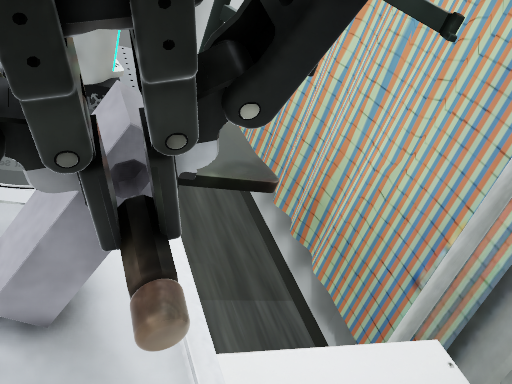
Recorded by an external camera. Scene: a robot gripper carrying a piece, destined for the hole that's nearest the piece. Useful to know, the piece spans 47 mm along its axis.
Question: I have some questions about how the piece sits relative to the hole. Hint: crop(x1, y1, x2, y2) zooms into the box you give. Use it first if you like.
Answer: crop(0, 104, 280, 384)
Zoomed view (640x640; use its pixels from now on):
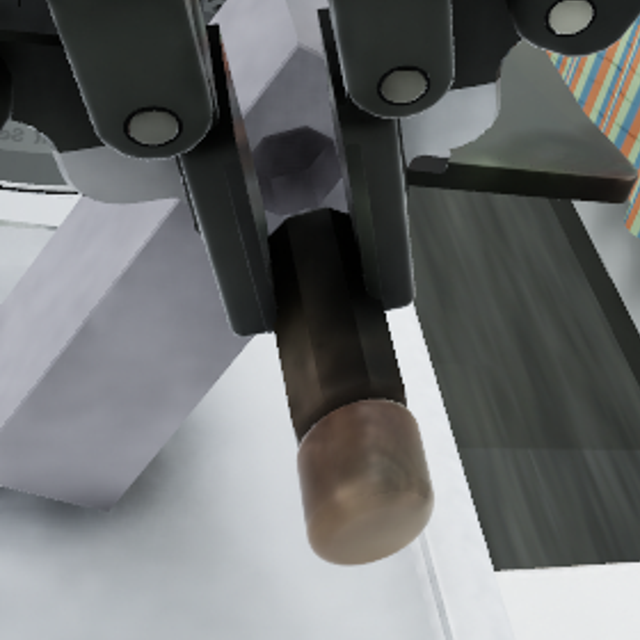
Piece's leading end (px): x=310, y=238
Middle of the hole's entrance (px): x=292, y=171
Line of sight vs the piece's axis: 48.8°
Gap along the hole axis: 19.4 mm
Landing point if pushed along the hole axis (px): x=289, y=160
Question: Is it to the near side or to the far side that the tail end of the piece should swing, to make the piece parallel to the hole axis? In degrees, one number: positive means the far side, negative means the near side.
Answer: -9.7
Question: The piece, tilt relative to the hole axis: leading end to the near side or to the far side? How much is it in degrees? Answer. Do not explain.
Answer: Near side, 9.7°
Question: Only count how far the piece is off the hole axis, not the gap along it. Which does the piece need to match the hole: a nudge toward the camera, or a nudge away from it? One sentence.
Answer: It needs a nudge away from the camera.
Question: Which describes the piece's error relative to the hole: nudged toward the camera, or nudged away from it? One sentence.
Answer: It's nudged toward the camera.
